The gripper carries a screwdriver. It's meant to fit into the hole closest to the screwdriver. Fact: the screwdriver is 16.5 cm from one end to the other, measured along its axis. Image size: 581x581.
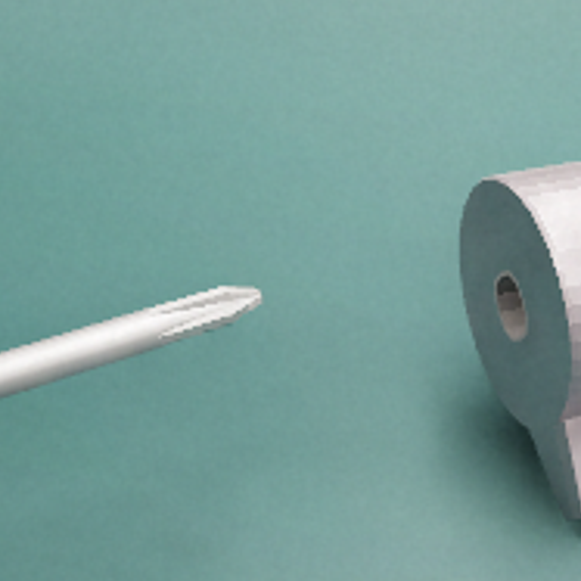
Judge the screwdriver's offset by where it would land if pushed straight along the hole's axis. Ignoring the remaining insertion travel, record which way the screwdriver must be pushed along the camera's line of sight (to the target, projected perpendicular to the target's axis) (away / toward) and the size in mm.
Away, 6 mm
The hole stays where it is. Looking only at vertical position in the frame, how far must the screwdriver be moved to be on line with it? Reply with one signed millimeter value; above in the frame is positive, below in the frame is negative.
-7 mm
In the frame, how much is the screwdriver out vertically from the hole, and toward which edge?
7 mm, toward the top edge
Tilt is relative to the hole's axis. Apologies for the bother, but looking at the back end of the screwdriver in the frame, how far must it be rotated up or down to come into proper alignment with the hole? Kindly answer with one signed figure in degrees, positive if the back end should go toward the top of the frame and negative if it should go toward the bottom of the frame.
+6°
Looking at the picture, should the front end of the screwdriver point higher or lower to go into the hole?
lower
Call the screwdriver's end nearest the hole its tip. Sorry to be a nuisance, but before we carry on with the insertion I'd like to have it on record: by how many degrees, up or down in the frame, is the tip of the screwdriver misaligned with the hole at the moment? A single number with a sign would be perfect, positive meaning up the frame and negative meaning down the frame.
+6°
